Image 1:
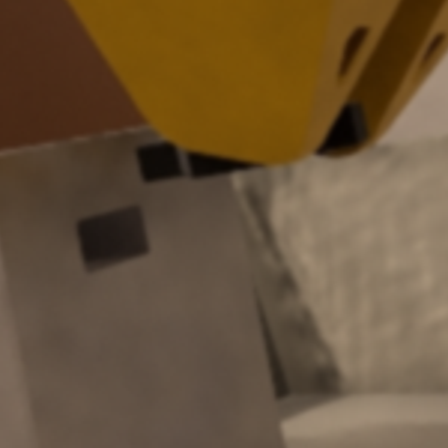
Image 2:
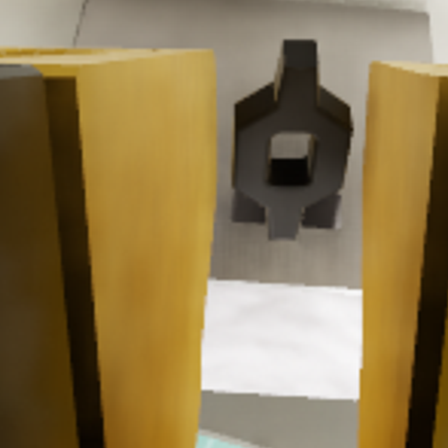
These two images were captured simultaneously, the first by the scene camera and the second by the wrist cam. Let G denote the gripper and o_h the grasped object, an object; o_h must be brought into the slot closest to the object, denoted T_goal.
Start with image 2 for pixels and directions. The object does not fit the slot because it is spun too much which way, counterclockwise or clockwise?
counterclockwise
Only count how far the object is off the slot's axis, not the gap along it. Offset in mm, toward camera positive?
7.1 mm
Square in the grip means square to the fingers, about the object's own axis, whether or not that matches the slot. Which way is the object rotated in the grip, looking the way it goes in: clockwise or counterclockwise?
counterclockwise
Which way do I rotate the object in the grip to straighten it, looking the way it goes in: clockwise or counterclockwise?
clockwise
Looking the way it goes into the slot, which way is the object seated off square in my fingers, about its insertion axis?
Counterclockwise
